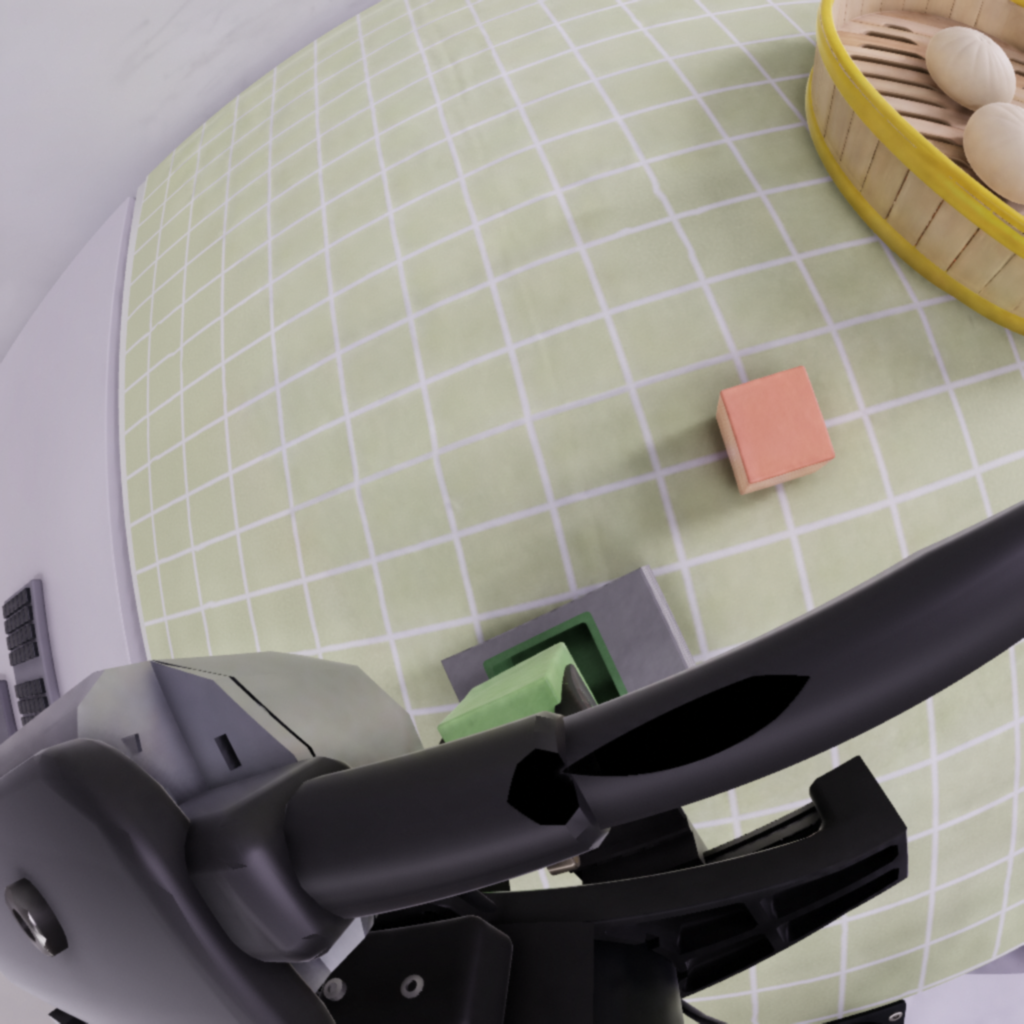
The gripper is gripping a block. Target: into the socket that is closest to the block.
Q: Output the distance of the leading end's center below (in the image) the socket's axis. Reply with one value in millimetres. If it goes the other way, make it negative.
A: 0
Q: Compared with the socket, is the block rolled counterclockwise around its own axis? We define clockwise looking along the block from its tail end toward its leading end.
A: Yes
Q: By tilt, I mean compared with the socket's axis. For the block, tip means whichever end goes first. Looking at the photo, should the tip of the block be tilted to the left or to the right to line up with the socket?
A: To the right.
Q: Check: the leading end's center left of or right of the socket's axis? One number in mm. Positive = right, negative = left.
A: 0
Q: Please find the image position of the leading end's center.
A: x=540, y=710
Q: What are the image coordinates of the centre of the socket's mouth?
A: x=558, y=693
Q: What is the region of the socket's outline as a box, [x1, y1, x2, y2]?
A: [488, 621, 631, 757]
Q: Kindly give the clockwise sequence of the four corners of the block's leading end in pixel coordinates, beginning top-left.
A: x=469, y=686, x=563, y=640, x=614, y=732, x=519, y=773
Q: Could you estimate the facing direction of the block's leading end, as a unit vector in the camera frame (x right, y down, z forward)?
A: [0.23, 0.02, 0.97]
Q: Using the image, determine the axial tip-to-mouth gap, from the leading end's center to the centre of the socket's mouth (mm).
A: 22
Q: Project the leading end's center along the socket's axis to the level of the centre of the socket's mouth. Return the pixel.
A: x=557, y=693
